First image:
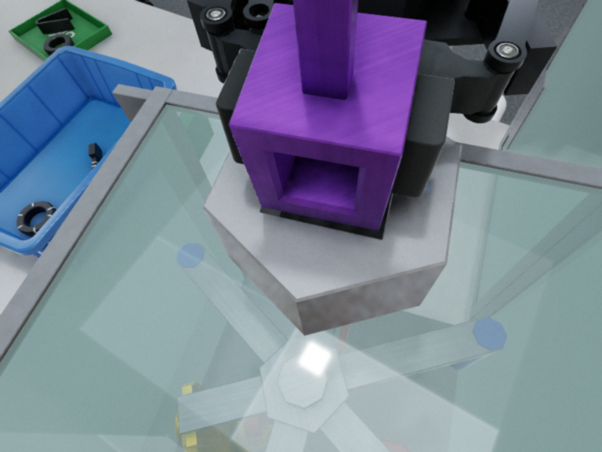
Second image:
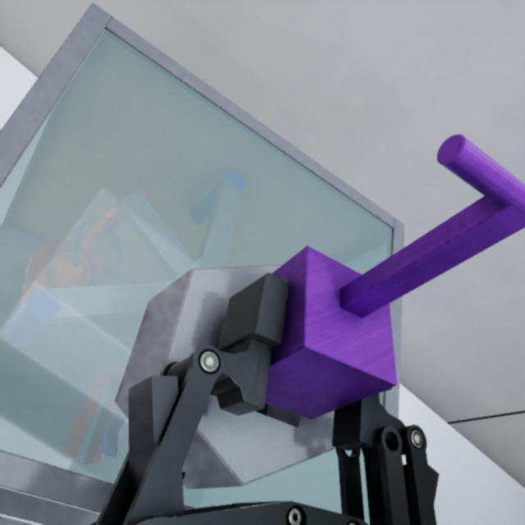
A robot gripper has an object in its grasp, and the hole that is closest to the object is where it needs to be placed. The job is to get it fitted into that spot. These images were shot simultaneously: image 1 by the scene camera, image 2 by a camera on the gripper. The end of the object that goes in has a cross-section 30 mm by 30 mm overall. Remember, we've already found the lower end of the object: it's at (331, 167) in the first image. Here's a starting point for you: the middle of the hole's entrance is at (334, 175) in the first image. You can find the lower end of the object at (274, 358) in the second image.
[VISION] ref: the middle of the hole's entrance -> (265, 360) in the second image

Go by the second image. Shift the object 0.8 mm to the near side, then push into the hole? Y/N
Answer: No. Swing the object's back end 6.5° toward the bottom of the picture and 2.8° to the near side, pivoting on its leading end. Then make that move, and push it straight in.
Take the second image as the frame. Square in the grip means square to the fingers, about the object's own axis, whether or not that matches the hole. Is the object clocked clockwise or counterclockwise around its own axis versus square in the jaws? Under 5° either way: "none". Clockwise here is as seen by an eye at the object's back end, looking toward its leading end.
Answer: none
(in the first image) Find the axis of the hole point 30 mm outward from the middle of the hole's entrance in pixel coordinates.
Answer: (335, 86)
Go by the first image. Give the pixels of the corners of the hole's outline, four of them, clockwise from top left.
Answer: (295, 121), (404, 140), (382, 240), (259, 212)
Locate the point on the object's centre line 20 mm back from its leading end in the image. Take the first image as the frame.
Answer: (331, 119)
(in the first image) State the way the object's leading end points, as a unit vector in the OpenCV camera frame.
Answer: [0.07, 0.37, 0.93]
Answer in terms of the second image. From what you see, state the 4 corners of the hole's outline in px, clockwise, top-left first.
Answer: (233, 294), (310, 333), (298, 427), (210, 393)
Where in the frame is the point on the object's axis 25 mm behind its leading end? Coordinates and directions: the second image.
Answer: (328, 326)
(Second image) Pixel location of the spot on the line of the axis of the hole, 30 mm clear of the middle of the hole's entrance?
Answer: (331, 335)
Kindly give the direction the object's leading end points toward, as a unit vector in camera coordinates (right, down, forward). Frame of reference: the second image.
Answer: [-0.57, 0.47, 0.67]
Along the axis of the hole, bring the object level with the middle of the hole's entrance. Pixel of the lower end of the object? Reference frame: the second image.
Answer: (267, 360)
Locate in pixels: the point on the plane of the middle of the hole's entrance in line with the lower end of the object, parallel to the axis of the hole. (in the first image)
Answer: (331, 175)
